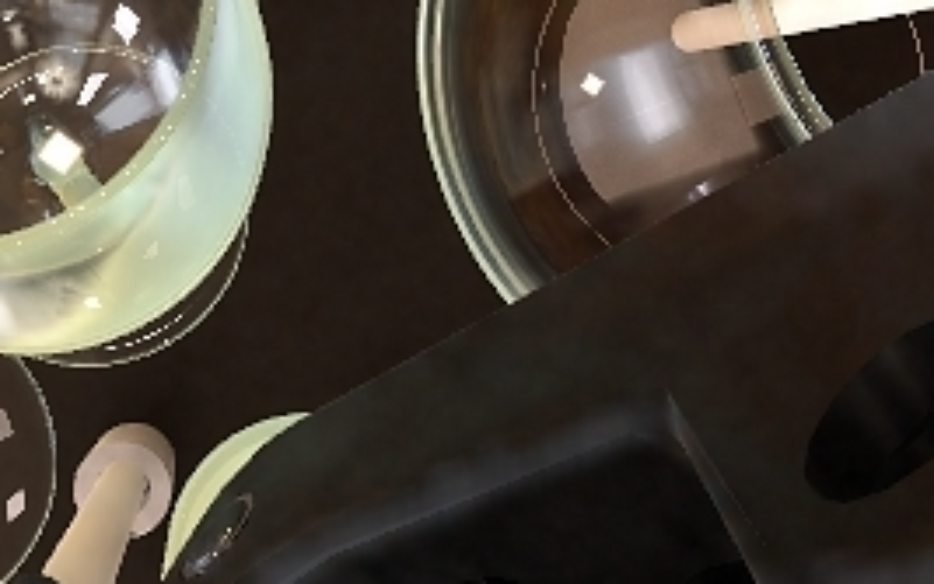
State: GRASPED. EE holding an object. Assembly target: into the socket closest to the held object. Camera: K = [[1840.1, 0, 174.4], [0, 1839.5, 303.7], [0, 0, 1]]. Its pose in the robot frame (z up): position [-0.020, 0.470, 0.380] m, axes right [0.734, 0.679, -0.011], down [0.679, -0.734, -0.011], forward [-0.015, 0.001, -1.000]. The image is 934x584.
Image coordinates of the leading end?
(123, 482)
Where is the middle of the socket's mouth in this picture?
(122, 489)
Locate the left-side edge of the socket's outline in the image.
(94, 489)
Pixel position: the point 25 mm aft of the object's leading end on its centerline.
(116, 498)
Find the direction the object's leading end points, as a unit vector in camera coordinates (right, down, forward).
[0.02, -0.01, 1.00]
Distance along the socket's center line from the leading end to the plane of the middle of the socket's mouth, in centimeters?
Hard to tell from nearly end-on: probably 0 to 3.2 cm. A side view would help.
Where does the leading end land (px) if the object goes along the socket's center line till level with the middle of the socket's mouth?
(124, 480)
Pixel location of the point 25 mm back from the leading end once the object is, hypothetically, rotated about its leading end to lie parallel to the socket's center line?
(117, 496)
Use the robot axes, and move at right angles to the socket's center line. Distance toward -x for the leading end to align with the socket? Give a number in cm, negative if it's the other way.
-0.1
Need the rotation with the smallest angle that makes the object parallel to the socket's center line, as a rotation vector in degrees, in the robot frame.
[-1, 0, 0]
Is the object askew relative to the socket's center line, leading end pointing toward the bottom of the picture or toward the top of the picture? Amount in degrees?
1° up
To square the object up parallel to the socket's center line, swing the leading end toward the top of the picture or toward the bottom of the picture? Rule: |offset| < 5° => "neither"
neither
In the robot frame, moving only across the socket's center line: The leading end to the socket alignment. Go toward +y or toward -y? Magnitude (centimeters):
0.1 cm -y
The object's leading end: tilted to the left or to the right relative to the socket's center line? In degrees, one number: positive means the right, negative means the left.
1
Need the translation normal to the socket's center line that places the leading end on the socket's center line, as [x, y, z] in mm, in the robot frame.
[0.9, -1.4, 0.0]
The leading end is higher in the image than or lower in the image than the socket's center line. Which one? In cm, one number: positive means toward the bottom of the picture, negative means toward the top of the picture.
-0.2
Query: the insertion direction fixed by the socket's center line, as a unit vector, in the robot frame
[0.00, 0.00, -1.00]
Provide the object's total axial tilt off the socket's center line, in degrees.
1
